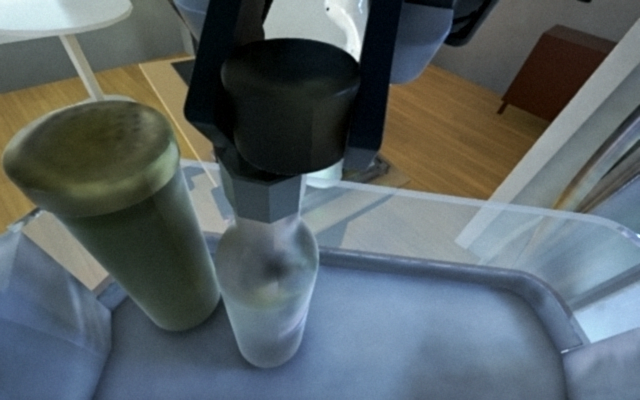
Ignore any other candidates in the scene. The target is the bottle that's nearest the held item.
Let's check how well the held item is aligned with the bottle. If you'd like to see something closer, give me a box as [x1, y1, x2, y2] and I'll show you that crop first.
[180, 10, 410, 240]
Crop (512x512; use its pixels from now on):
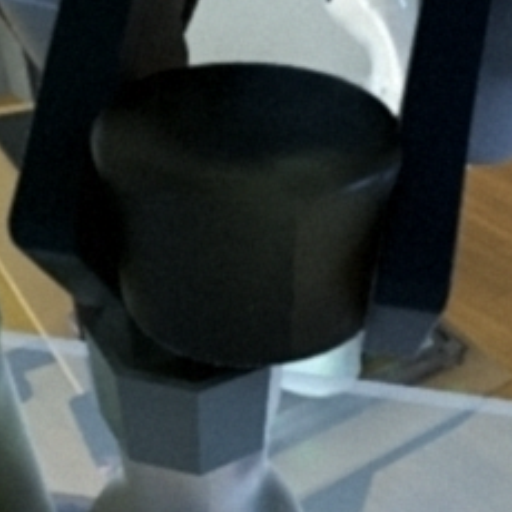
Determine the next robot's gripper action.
Swing the held item's top 3° right, pivoting on its bottom. Move the held item 8.0 mm left. Then push it straight on.
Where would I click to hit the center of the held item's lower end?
(255,282)
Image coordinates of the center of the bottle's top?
(189,319)
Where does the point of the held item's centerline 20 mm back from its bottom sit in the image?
(254,113)
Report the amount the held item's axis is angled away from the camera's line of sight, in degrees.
53°
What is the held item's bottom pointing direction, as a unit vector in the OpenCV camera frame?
[-0.06, 0.66, 0.75]
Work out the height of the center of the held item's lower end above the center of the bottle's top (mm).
6.5 mm
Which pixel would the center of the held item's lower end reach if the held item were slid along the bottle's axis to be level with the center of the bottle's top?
(252,323)
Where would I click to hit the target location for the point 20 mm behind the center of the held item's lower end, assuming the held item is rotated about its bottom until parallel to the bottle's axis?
(266,115)
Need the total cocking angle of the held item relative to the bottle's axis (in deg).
3°
